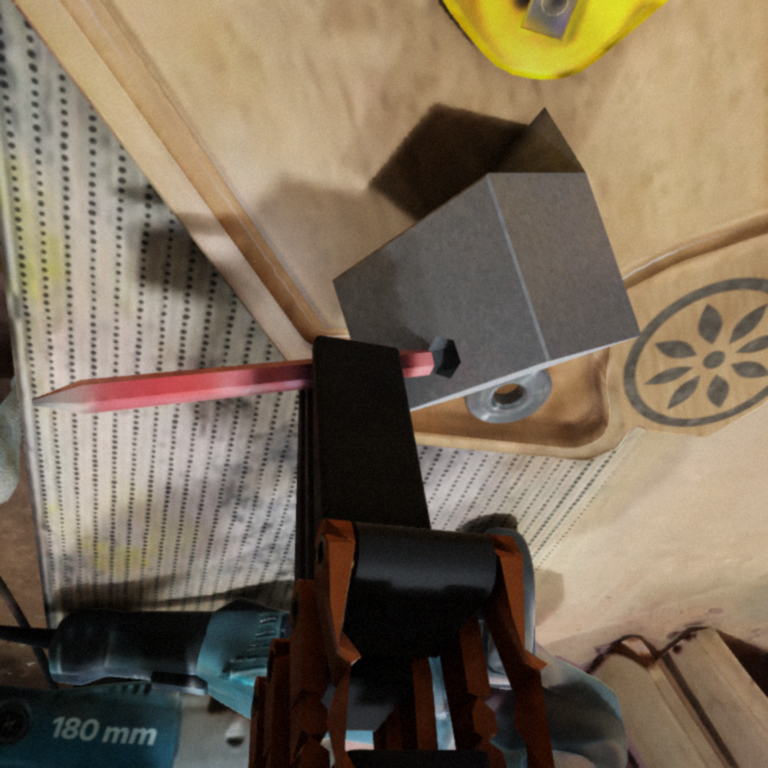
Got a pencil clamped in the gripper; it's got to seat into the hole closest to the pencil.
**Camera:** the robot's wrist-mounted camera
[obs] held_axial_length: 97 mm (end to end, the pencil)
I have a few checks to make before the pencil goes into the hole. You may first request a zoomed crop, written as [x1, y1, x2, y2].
[380, 310, 490, 420]
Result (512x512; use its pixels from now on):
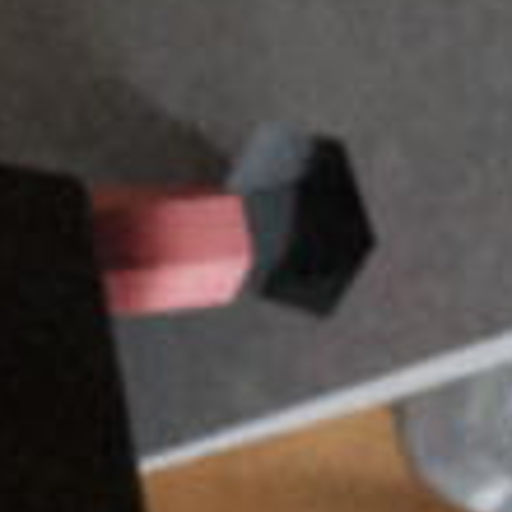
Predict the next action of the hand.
Tilt the pencil's back end 6 deg down in the image and 10 deg toward the camera, pivoting on its leading end. Shift the pencil 4.6 mm toward the camera. Then push it straight in.
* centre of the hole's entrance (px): (295, 219)
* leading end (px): (217, 240)
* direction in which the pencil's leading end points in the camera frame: [0.88, -0.10, 0.47]
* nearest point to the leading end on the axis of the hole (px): (268, 225)
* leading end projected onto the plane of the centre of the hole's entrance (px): (244, 233)
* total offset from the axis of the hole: 4.6 mm
